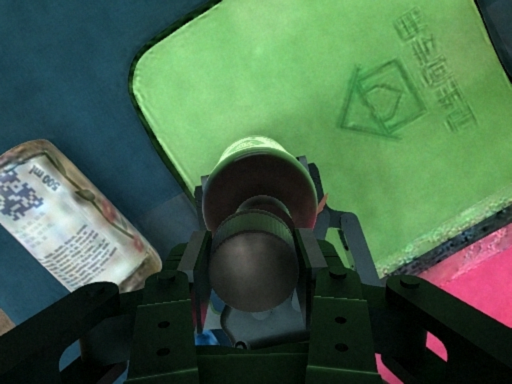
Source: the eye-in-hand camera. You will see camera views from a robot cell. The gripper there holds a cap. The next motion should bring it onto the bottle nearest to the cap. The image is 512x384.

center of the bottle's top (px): (264, 235)
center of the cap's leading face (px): (253, 247)
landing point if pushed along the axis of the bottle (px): (252, 236)
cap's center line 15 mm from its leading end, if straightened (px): (253, 260)
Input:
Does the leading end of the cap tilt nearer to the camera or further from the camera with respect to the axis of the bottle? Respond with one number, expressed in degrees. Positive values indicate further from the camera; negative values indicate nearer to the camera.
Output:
-6
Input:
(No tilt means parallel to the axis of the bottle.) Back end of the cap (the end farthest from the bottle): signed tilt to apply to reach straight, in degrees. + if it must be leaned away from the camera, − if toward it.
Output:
-6°
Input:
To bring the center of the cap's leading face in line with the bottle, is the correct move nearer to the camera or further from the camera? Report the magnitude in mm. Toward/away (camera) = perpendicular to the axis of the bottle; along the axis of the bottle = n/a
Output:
0.0 mm
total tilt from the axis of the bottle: 6 degrees
